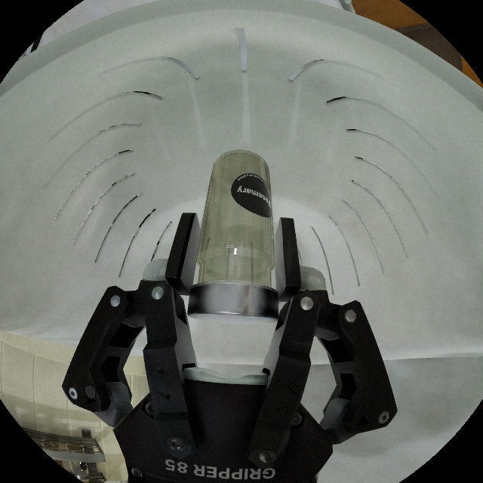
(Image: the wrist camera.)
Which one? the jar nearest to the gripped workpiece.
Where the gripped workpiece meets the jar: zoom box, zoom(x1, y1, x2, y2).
zoom(150, 210, 310, 370)
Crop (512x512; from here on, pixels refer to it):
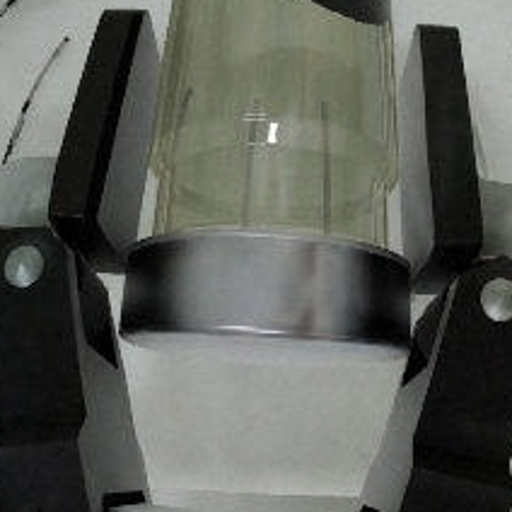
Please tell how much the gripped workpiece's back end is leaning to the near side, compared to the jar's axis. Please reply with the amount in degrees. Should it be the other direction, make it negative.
-1
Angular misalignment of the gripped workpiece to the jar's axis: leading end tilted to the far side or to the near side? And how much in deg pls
1° to the near side
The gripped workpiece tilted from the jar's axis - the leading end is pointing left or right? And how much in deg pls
0°
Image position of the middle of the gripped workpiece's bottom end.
[268, 268]
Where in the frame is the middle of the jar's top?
[269, 258]
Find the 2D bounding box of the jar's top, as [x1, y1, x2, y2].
[149, 220, 389, 284]
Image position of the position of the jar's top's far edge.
[267, 283]
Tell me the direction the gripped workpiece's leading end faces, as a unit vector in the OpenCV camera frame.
[0.04, -0.88, 0.48]
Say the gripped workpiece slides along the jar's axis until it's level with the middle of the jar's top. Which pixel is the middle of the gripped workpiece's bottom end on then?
[269, 254]
